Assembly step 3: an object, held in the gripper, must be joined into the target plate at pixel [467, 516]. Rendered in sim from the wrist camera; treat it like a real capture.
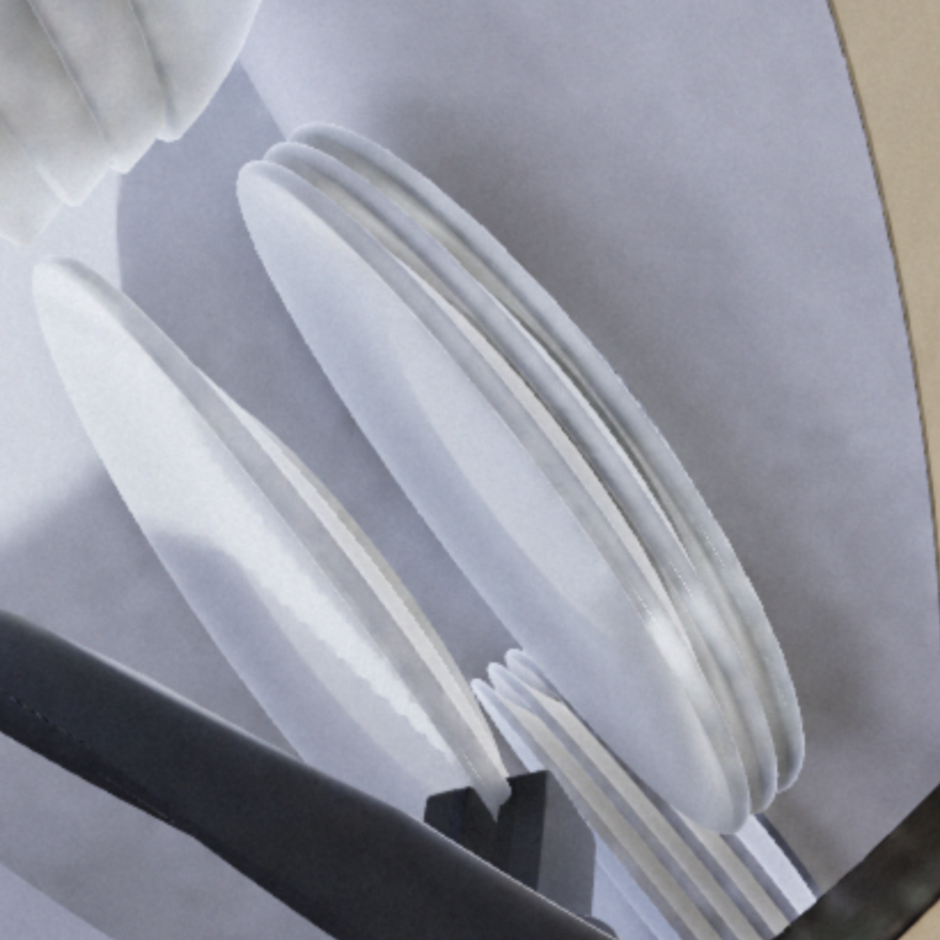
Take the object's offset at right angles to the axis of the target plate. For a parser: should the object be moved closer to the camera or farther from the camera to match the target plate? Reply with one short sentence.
It should be moved farther from the camera.
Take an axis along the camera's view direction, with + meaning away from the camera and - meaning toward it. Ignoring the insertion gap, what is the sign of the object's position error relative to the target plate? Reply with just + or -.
-
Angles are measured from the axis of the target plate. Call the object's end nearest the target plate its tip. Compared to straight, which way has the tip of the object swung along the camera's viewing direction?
Away from the camera
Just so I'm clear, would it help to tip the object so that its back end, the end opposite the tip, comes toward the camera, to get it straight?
No
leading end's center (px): (335, 607)
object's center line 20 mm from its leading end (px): (272, 653)
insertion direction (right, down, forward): [0.81, -0.58, 0.11]
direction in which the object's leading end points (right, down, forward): [0.78, -0.52, 0.34]
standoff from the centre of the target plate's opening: 43 mm
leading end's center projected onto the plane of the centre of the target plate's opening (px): (471, 509)
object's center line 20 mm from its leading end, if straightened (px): (272, 652)
